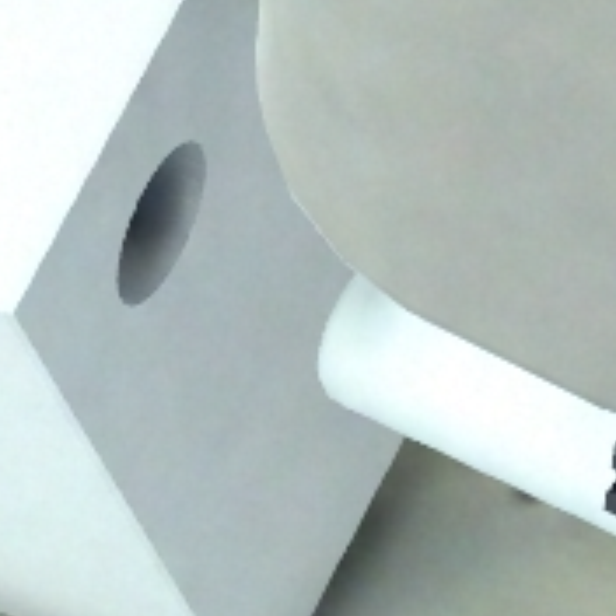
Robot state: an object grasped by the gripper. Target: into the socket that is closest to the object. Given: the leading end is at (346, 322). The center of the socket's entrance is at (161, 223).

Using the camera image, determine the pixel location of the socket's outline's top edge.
(196, 141)
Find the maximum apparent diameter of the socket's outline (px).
177
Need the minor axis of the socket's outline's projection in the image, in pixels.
61
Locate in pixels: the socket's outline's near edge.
(132, 211)
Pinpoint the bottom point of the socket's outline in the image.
(127, 305)
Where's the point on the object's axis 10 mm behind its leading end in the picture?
(478, 380)
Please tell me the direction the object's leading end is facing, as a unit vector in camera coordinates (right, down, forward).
[-0.87, -0.37, 0.33]
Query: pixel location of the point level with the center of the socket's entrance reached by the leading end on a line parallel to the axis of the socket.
(131, 232)
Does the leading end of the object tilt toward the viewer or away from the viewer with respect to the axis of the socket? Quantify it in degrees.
1° away
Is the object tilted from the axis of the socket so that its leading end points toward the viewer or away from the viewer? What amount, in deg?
1° away
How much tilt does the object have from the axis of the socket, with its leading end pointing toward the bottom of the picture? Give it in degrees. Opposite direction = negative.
-1
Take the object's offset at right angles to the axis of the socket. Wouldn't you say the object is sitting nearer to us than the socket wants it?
Yes
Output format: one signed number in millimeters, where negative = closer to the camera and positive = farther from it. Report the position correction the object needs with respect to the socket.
4.7
